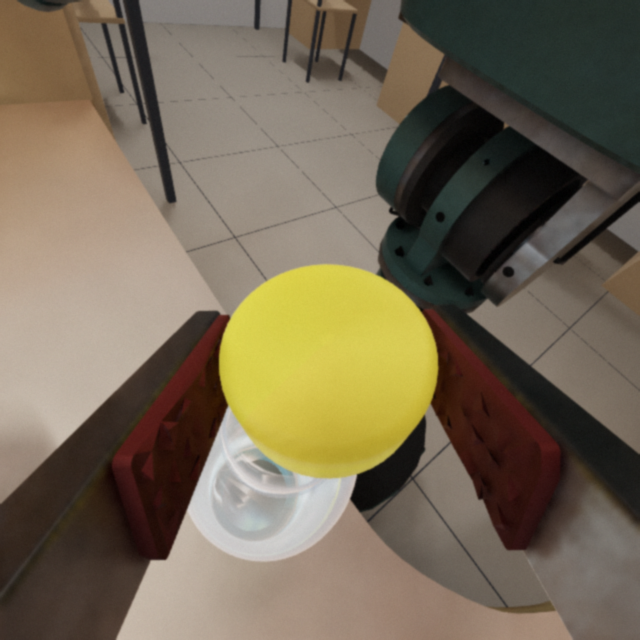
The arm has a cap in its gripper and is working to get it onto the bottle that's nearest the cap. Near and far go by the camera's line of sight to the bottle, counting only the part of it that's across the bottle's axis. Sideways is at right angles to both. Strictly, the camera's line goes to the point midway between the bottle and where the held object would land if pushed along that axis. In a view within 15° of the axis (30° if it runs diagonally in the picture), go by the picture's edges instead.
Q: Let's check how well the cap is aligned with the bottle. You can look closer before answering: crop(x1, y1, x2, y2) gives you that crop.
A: crop(150, 280, 440, 570)
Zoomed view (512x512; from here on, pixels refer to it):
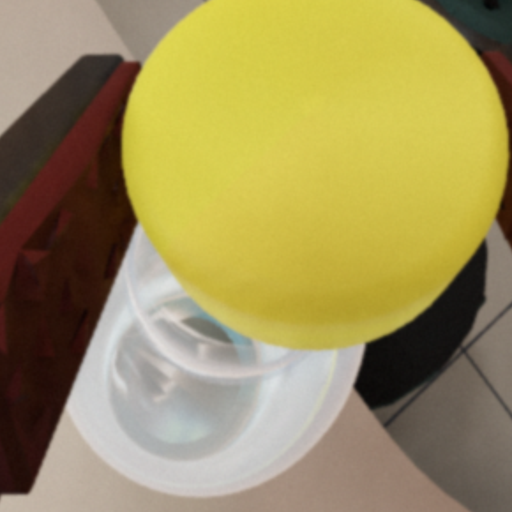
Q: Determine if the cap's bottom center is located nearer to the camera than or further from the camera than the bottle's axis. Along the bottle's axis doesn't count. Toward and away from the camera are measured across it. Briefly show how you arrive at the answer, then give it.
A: Bottom at (312, 173), bottle at (252, 225)
Gap along the axis ≈ 16.8 mm
Pushed straight on, it lands at (287, 217)
Its miss has a component of 23.5 px further from the camera
Scale that way ≈ 6.5 px/mm
Offset = 23.5 / 6.5 = 3.6 mm
=> Further
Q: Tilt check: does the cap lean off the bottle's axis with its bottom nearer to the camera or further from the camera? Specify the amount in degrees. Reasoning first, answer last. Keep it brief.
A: If it were straight, the cap would be seen about 27° from end-on
It's seen about 22° from end-on
Its upper end leans 27 - 22 = 5° nearer to the camera, so its bottom points further from the camera
=> Further, 5°
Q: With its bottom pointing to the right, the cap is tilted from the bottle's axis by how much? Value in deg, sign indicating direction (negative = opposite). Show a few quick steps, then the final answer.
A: Bottom at (312, 173)
10 mm back along its center line: (313, 138)
If it were straight, that would be at (332, 138)
The difference has a component of 16.9 px to the left
At about 9.01 px/mm, that's 16.9 / 9.01 = 1.9 mm
Its upper end leans asin(1.9 / 10) = 11° that way, so its bottom points to the right
=> 11
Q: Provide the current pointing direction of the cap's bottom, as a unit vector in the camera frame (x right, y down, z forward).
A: [0.00, 0.54, 0.84]
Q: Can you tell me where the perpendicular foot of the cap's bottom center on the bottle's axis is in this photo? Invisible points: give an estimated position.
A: (271, 182)
